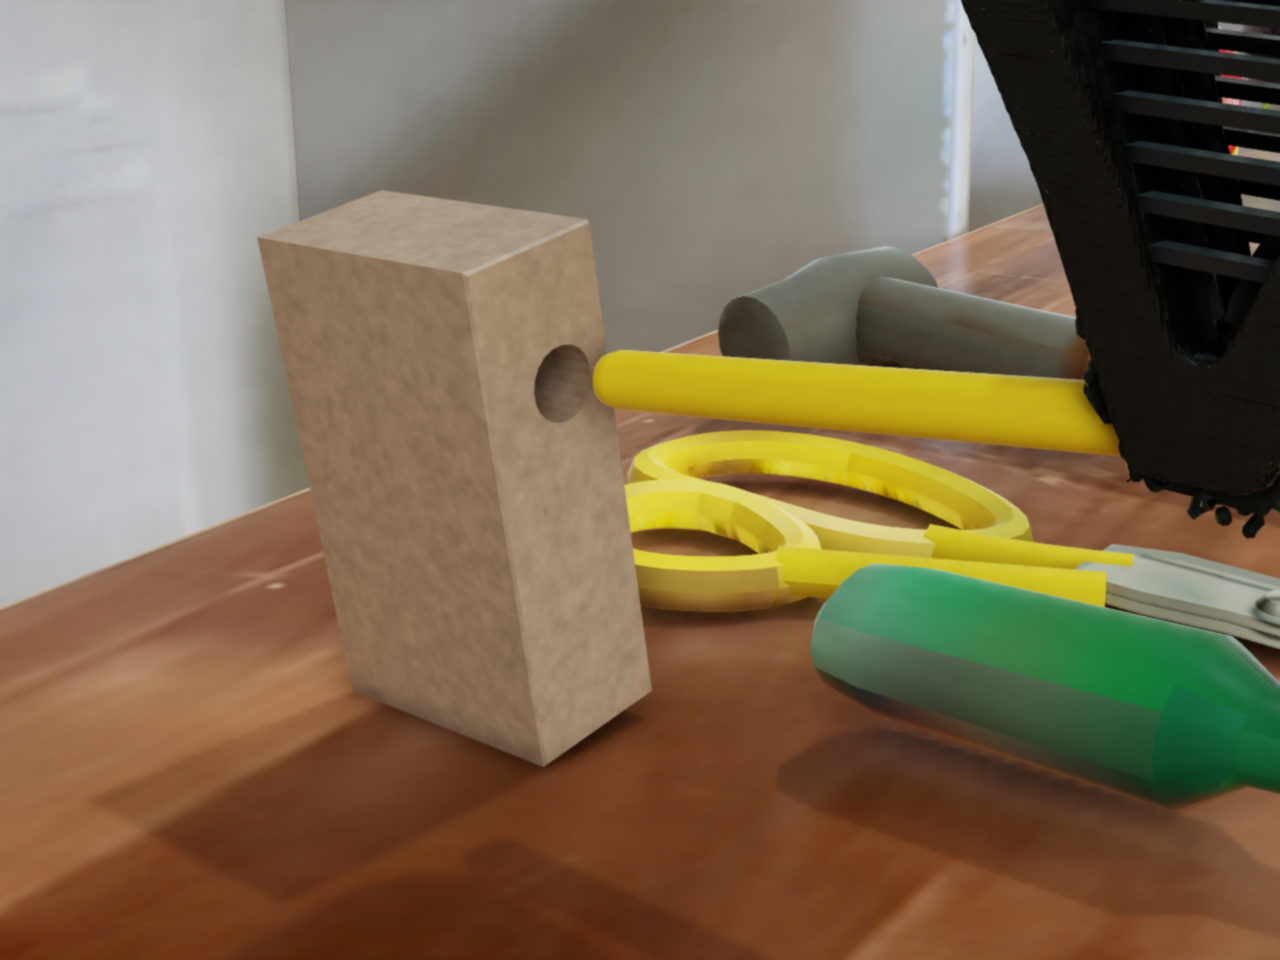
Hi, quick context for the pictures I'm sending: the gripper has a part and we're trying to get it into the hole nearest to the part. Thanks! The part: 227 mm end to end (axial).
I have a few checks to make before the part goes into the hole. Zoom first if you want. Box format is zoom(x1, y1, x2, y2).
zoom(420, 200, 700, 480)
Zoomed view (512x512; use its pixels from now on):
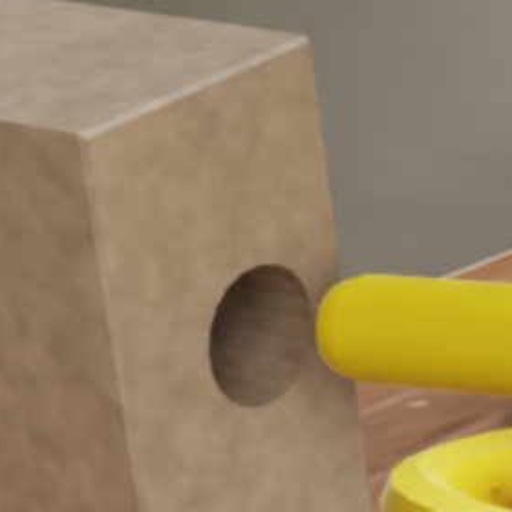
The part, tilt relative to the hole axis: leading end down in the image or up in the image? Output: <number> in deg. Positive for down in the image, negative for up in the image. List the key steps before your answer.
Leading end at x=338, y=326
10 mm back along its center line: x=442, y=335
If it were straight, that would be at x=441, y=348
The difference has a component of 13.0 px up in the image
At about 14.05 px/mm, that's 13.0 / 14.05 = 0.9 mm
Its tail end leans asin(0.9 / 10) = 5° that way, so its leading end points down in the image
Answer: 5
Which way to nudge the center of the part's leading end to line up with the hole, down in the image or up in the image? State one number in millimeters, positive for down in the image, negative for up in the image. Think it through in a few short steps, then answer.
Leading end at x=338, y=326, hole at x=261, y=336
Gap along the axis ≈ 8.0 mm
Pushed straight in, it lands at x=258, y=309
Its miss has a component of 25.3 px up in the image
Scale that way ≈ 13.4 px/mm
Offset = 25.3 / 13.4 = 1.9 mm
Answer: 1.9
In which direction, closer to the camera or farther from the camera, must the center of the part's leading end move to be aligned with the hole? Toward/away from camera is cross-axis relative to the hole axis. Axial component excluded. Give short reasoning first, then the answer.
Leading end at x=338, y=326, hole at x=261, y=336
Gap along the axis ≈ 8.0 mm
Pushed straight in, it lands at x=258, y=309
Its miss has a component of 8.2 px closer to the camera
Scale that way ≈ 9.02 px/mm
Offset = 8.2 / 9.02 = 0.9 mm
Answer: farther
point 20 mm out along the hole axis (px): x=465, y=380
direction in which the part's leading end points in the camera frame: [-0.76, -0.10, 0.65]
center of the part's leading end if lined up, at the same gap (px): x=340, y=353
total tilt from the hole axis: 5°
